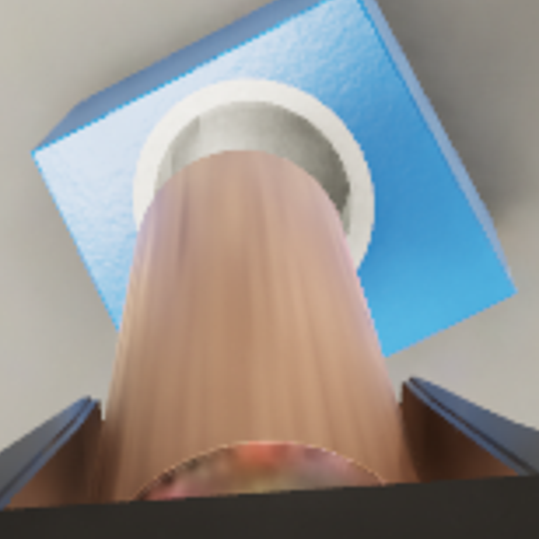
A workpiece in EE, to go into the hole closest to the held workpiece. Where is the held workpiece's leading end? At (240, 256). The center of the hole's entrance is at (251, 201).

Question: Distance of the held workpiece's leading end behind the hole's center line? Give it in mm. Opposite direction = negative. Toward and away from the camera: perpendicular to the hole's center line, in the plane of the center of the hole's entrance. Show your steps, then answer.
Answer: Leading end at (240, 256), hole at (251, 201)
Gap along the axis ≈ 18.3 mm
Pushed straight in, it lands at (249, 220)
Its miss has a component of 18.4 px away from the viewer
Scale that way ≈ 4.45 px/mm
Offset = 18.4 / 4.45 = 4.1 mm
Answer: 4.1
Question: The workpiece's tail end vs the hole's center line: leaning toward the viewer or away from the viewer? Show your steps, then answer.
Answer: If it were straight, the workpiece would be seen about 25° from end-on
It's seen about 24° from end-on
Its tail end leans 25 - 24 = 1° toward the viewer, so its leading end points away from the viewer
Answer: toward
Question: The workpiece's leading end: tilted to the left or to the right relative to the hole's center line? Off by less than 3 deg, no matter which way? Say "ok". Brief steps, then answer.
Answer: Leading end at (240, 256)
50 mm back along its center line: (249, 400)
If it were straight, that would be at (204, 399)
The difference has a component of 43.8 px to the right
At about 6.45 px/mm, that's 43.8 / 6.45 = 6.8 mm
Its tail end leans asin(6.8 / 50) = 8° that way, so its leading end points to the left
Answer: left
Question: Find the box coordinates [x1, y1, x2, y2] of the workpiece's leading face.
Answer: [135, 149, 344, 364]
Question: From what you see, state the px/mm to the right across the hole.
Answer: 4.4
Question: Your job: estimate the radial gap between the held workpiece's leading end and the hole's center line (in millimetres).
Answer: 4.2
